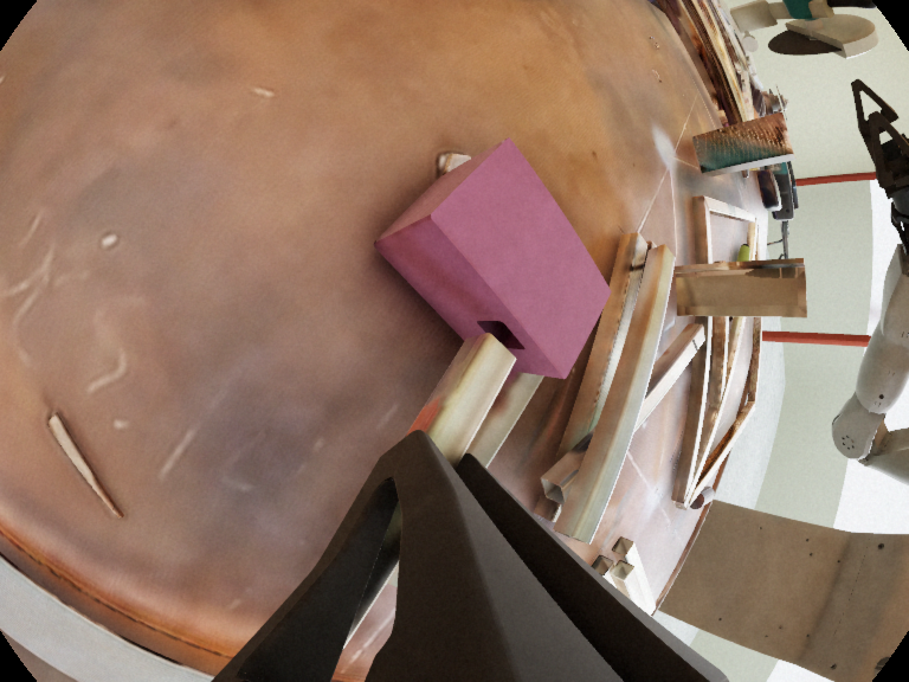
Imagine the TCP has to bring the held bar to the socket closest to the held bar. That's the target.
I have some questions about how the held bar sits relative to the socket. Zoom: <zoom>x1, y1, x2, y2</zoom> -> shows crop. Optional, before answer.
<zoom>350, 270, 580, 500</zoom>
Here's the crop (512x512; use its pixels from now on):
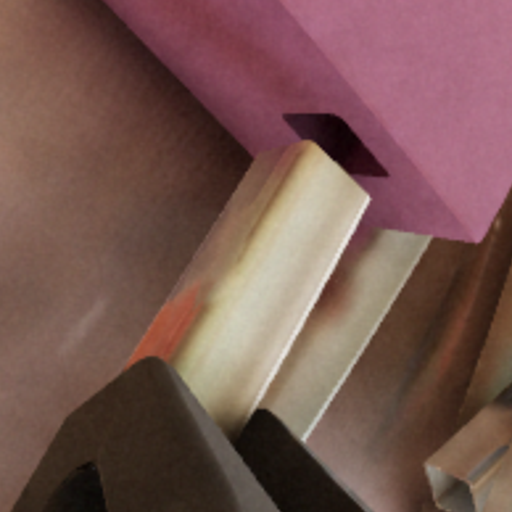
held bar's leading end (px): (313,176)
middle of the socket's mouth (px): (334,145)
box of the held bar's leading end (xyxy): [255, 138, 373, 209]
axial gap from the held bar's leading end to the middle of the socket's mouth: 6.4 mm
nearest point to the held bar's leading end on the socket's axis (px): (309,182)
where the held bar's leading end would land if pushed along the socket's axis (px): (339,138)
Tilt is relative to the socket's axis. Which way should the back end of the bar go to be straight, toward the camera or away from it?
Away from the camera, by 7°.
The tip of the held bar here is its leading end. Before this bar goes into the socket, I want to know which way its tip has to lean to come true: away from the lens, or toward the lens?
Toward the lens
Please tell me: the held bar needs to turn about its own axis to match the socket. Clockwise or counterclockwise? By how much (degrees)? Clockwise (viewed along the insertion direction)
7 degrees clockwise
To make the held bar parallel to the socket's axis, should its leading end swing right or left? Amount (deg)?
4 degrees right
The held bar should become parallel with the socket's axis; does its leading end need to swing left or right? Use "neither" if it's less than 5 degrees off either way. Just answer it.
neither
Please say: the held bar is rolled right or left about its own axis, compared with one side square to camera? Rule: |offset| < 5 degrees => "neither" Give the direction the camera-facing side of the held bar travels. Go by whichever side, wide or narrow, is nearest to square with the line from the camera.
right
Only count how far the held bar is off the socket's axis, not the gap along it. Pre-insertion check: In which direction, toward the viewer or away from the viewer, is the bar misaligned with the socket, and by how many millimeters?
Toward the viewer, 2.6 mm
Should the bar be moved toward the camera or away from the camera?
away from the camera
